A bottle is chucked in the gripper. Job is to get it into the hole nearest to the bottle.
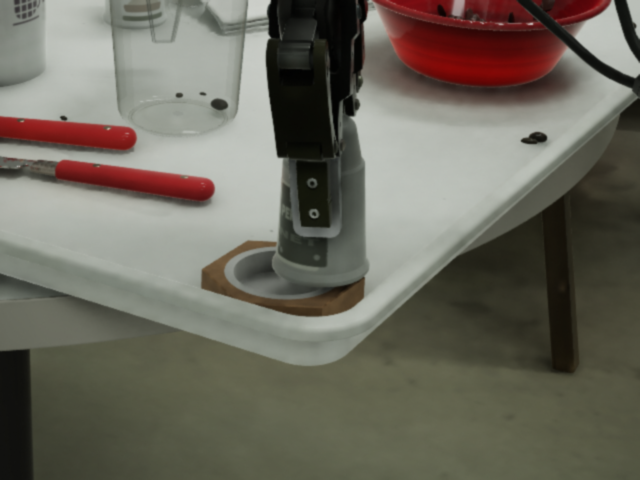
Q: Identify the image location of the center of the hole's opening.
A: [283, 272]
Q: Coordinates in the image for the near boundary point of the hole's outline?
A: [281, 295]
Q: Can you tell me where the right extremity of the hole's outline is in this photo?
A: [333, 274]
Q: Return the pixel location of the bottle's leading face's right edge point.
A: [369, 268]
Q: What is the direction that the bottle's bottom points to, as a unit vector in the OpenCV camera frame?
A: [-0.03, 0.91, 0.41]
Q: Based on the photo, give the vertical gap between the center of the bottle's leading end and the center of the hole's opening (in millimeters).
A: 3.0
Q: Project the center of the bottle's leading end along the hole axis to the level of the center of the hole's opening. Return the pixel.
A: [320, 272]
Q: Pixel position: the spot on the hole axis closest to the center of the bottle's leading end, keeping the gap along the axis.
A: [283, 266]
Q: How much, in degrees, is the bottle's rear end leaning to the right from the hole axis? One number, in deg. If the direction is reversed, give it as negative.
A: -1
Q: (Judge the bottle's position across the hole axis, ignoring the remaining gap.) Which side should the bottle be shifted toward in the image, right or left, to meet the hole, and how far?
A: Left, 17.2 mm
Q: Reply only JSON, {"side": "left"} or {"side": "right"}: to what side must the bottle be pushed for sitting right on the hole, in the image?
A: {"side": "left"}
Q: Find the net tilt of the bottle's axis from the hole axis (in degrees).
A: 2
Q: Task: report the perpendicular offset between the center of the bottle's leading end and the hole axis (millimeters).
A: 17.2
